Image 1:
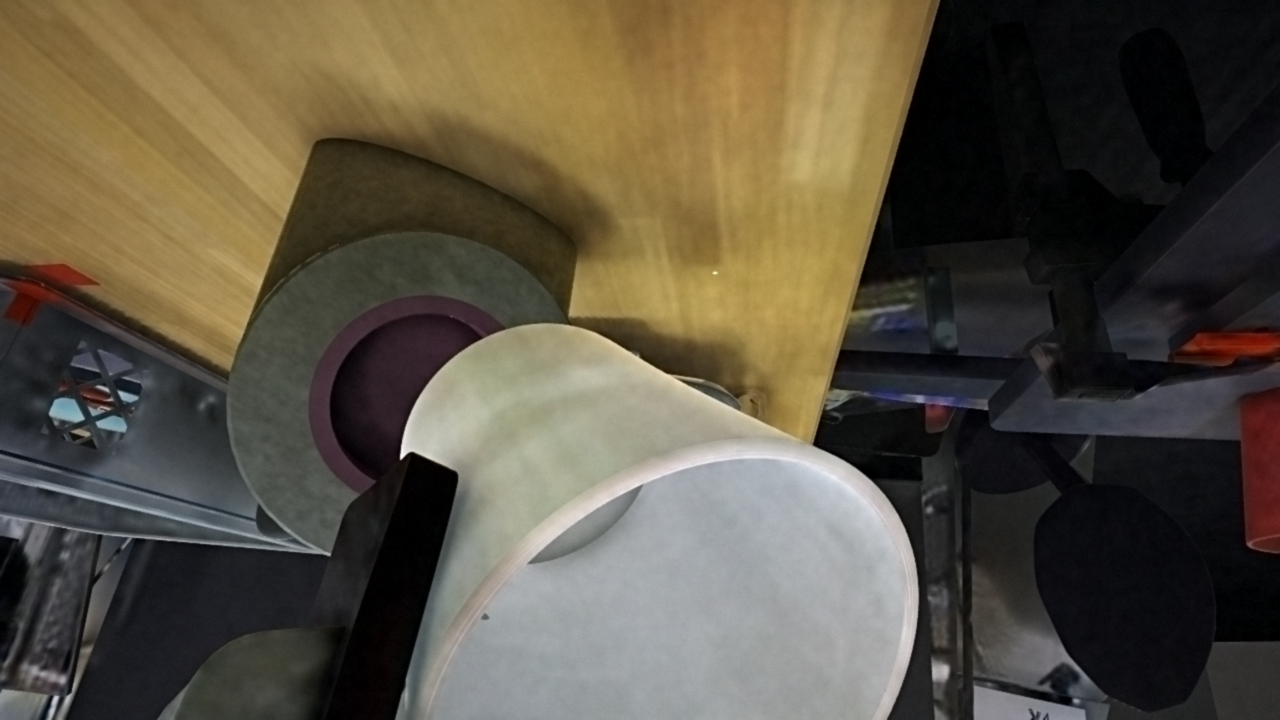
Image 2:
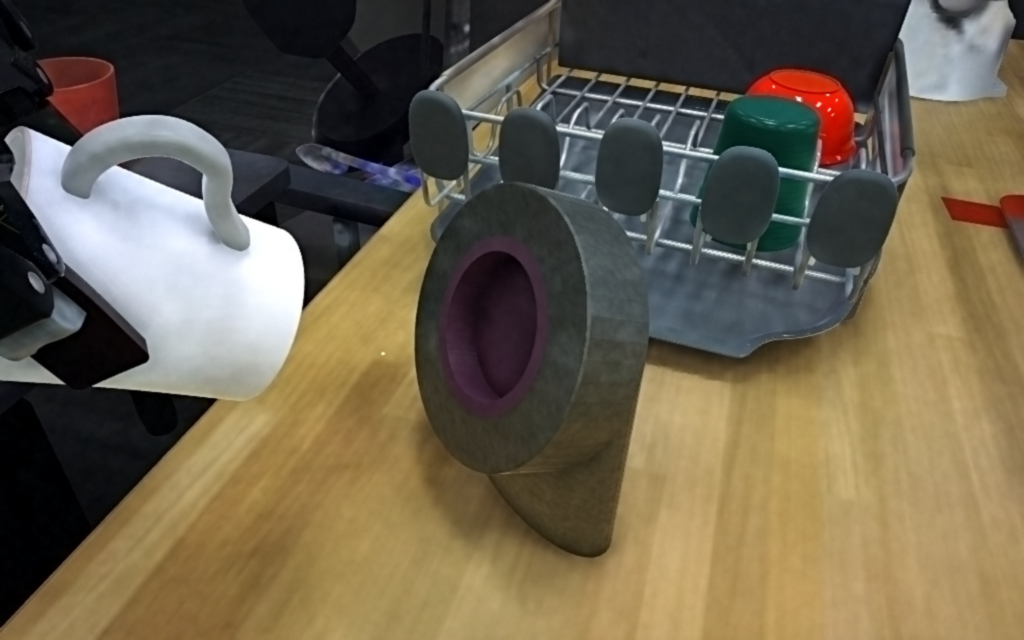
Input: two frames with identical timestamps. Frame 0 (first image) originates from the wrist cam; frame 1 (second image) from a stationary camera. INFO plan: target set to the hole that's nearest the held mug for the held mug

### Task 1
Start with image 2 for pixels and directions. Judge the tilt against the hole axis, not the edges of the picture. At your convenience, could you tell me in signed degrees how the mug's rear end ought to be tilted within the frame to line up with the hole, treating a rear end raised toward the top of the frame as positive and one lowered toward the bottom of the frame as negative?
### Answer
-7°
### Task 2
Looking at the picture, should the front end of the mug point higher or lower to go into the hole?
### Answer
higher
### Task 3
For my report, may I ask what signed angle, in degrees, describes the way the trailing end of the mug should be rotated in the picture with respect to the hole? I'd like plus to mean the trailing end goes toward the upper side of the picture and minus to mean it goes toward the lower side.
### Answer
-7°
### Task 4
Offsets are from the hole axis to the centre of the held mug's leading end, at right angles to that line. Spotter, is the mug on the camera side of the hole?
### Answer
No
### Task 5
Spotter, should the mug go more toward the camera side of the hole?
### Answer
Yes
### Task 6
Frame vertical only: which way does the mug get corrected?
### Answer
Toward the top
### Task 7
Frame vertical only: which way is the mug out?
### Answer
Toward the bottom
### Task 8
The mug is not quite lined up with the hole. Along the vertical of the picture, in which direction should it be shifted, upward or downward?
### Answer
Upward
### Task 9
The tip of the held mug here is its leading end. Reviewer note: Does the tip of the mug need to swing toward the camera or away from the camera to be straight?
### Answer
The tip needs to swing 7° toward the camera.
